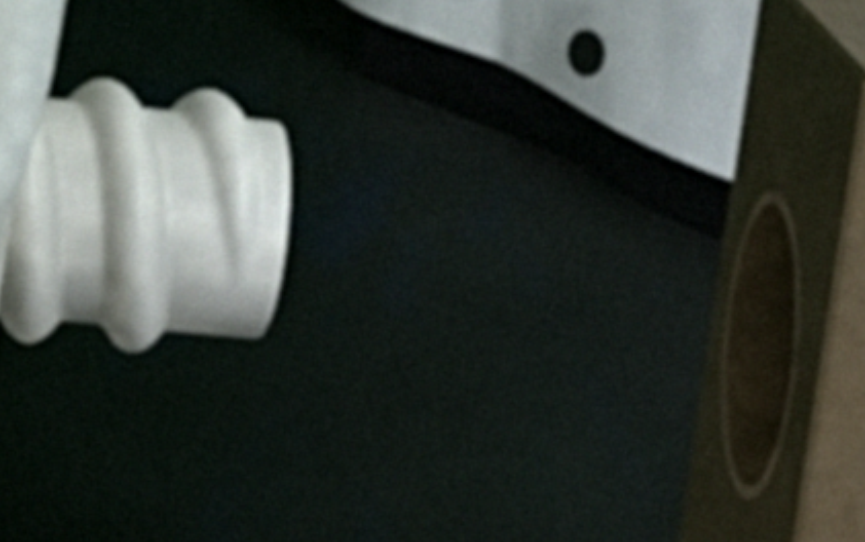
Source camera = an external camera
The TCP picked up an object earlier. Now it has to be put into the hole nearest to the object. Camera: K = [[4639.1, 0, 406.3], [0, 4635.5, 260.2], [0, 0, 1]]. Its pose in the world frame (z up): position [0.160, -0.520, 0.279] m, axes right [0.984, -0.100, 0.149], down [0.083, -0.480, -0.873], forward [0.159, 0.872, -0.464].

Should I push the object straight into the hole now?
No. Tilt the object's tail end 3° away from the viewer, pivoting on its leading end. Shift the object 7 mm toward the bottom of the picture and 4 mm away from the viewer. Then guide it straight in.

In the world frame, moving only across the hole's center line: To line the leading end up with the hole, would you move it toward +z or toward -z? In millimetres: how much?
8 mm -z

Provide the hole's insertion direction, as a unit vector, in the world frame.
[1.00, 0.00, 0.00]

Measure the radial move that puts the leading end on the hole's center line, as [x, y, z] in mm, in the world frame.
[0.0, 0.8, -8.1]

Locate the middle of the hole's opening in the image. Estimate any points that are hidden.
[759, 344]

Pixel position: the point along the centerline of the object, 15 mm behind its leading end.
[105, 214]

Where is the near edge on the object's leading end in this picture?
[288, 231]

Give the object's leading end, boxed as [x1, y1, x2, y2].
[246, 123, 290, 338]

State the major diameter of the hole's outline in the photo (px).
285

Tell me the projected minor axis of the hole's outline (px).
67

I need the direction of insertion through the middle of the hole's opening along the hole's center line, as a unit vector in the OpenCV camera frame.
[0.98, 0.08, 0.16]

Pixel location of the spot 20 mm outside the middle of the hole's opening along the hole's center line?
[550, 327]

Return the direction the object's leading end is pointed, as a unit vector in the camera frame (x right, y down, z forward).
[0.97, 0.09, 0.21]

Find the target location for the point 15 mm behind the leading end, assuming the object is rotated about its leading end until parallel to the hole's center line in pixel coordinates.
[104, 216]

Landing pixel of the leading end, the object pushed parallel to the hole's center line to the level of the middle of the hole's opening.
[776, 273]

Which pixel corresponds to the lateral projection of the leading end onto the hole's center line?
[255, 303]
